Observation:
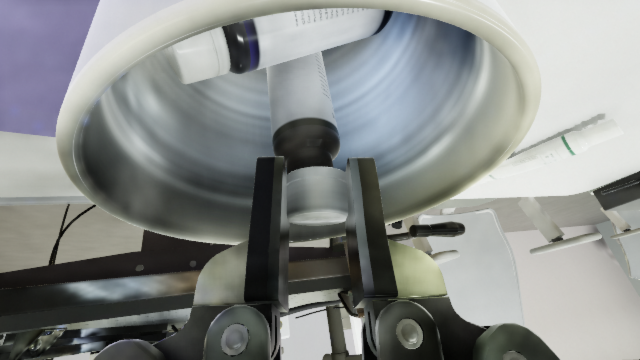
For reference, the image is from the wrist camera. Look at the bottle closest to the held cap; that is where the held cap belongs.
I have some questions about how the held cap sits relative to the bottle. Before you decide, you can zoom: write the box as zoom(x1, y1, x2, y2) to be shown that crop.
zoom(250, 140, 350, 240)
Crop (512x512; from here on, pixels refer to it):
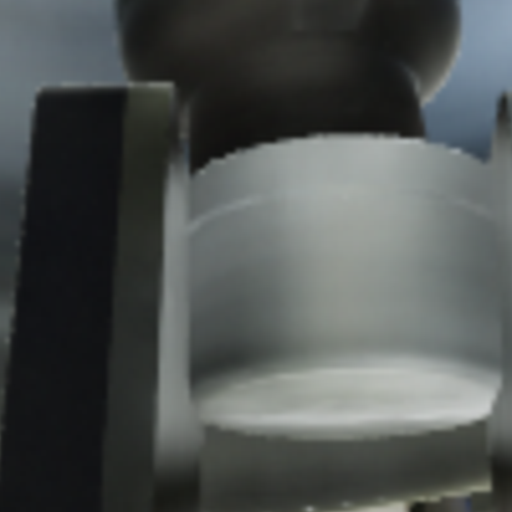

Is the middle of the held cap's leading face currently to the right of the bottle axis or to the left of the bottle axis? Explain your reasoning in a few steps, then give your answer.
Leading end at (343, 200), bottle at (311, 169)
Gap along the axis ≈ 3.5 mm
Pushed straight on, it lands at (335, 153)
Its miss has a component of 26.9 px right
Scale that way ≈ 15.13 px/mm
Offset = 26.9 / 15.13 = 1.8 mm
Answer: right

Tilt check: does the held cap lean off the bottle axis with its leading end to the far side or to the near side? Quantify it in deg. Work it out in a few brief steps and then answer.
Leading end at (343, 200)
10 mm back along its center line: (347, 350)
If it were straight, that would be at (365, 344)
The difference has a component of 5.0 px to the far side
At about 5.72 px/mm, that's 5.0 / 5.72 = 0.9 mm
Its rear end leans asin(0.9 / 10) = 5° that way, so its leading end points to the near side
Answer: 5° to the near side

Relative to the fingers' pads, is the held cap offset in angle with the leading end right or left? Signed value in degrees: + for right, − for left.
0
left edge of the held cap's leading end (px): (177, 207)
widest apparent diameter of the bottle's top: 240 px
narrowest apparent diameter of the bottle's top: 114 px
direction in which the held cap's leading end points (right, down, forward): [-0.03, -0.93, 0.36]
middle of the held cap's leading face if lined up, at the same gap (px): (317, 216)
